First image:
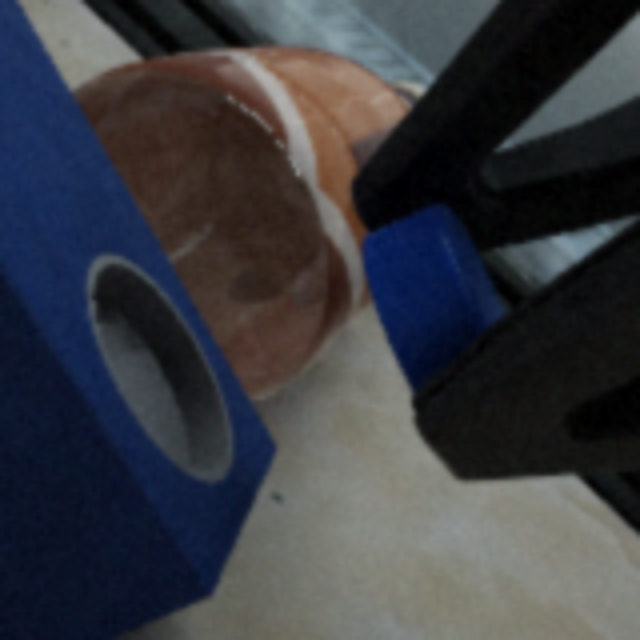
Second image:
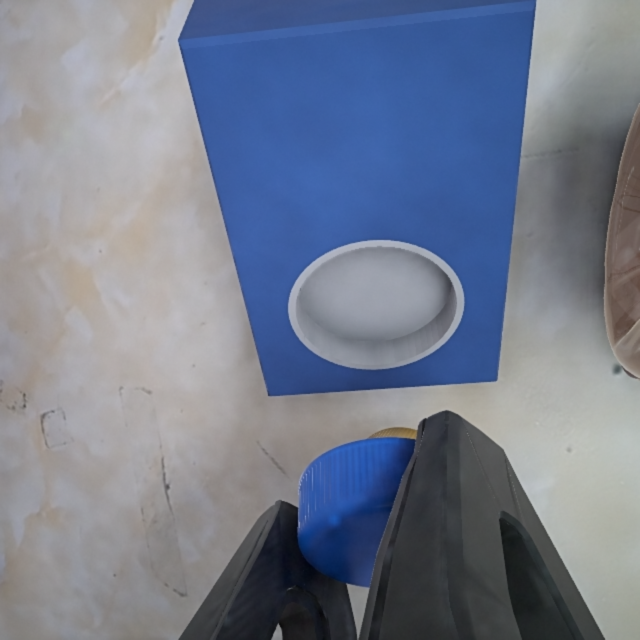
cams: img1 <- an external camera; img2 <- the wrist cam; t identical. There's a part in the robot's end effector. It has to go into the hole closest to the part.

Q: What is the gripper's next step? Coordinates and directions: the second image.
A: Move the part 11 mm toward the viewer. Then slide it straight in.
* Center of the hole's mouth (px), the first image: (166, 369)
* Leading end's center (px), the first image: (413, 343)
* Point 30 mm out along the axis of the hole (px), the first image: (362, 271)
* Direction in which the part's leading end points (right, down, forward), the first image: [-0.90, 0.35, 0.27]
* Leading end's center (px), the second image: (387, 489)
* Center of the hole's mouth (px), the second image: (375, 310)
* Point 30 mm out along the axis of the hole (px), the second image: (385, 440)
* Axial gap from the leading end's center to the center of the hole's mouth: 32 mm
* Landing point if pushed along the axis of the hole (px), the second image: (377, 351)
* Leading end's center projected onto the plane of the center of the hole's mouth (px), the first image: (208, 440)
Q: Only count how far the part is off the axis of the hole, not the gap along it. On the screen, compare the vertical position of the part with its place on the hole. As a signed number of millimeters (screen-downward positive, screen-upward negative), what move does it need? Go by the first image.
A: -11 mm
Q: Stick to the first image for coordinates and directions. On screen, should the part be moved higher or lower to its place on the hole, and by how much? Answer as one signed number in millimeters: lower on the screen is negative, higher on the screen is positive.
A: +11 mm
